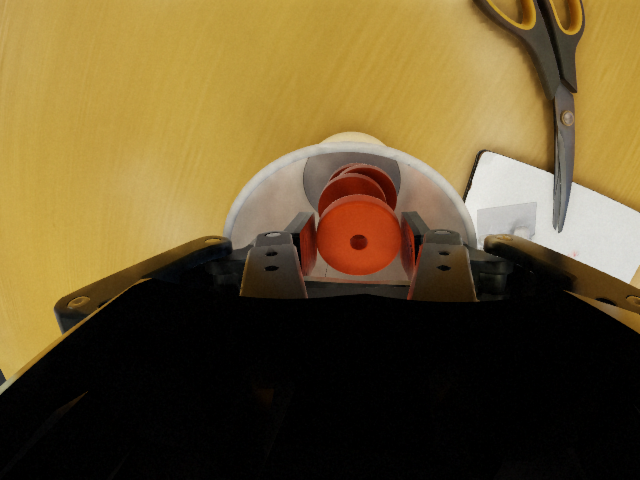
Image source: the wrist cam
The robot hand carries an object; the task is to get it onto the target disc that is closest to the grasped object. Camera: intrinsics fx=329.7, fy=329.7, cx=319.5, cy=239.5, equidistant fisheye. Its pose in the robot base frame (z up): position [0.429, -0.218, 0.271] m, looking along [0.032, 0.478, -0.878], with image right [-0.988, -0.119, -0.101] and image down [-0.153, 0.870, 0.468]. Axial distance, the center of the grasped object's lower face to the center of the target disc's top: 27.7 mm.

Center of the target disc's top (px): (352, 211)
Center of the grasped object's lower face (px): (358, 231)
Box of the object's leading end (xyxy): [317, 193, 399, 264]
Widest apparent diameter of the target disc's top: 69 px
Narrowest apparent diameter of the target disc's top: 63 px
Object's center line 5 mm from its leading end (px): (358, 236)
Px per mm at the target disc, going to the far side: 1.7
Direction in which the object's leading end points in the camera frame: [0.09, -0.52, 0.85]
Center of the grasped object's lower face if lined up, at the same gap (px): (351, 235)
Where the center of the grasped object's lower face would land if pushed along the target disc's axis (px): (358, 207)

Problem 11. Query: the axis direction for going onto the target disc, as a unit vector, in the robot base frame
[0.00, 0.00, -1.00]

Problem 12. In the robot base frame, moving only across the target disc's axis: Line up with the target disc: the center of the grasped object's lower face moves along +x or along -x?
+x

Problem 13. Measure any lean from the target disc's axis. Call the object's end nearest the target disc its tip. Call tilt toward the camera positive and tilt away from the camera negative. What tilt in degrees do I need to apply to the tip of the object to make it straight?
-3°

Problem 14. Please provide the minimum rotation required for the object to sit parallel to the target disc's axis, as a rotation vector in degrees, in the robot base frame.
[3, 1, 0]

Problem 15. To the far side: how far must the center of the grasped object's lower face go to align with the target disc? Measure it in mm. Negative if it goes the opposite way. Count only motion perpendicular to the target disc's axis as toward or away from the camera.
2

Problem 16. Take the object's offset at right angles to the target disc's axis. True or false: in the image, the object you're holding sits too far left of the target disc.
False

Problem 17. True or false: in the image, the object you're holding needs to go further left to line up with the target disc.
True
